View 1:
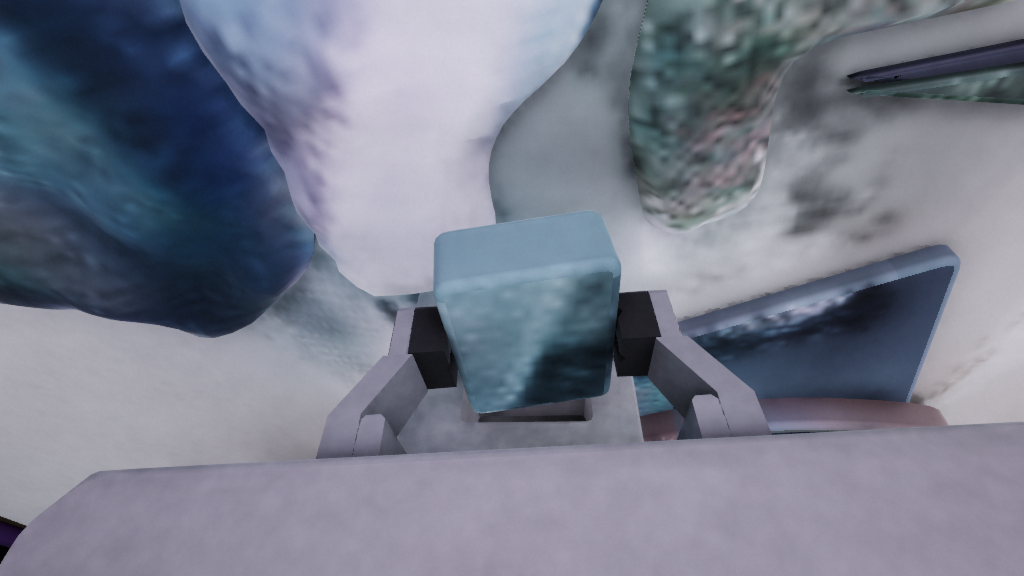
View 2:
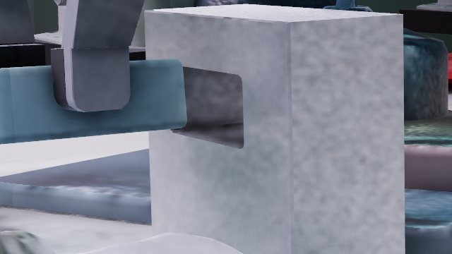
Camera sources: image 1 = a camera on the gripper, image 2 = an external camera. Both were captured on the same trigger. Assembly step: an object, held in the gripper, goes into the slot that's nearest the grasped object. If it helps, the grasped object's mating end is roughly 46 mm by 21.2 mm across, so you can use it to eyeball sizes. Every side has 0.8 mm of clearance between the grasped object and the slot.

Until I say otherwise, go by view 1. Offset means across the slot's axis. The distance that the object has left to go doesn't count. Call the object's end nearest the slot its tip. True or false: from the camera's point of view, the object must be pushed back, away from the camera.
True
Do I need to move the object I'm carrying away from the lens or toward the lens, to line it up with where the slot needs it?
I need to move it away from the lens.
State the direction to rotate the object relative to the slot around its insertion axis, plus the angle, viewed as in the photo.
clockwise, 8°
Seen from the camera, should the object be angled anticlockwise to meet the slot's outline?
No
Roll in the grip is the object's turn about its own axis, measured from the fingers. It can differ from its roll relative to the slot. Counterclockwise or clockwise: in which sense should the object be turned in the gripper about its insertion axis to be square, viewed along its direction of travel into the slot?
Clockwise
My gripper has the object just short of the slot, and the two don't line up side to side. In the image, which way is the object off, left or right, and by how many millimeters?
Right, 4.5 mm
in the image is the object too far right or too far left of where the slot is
too far right
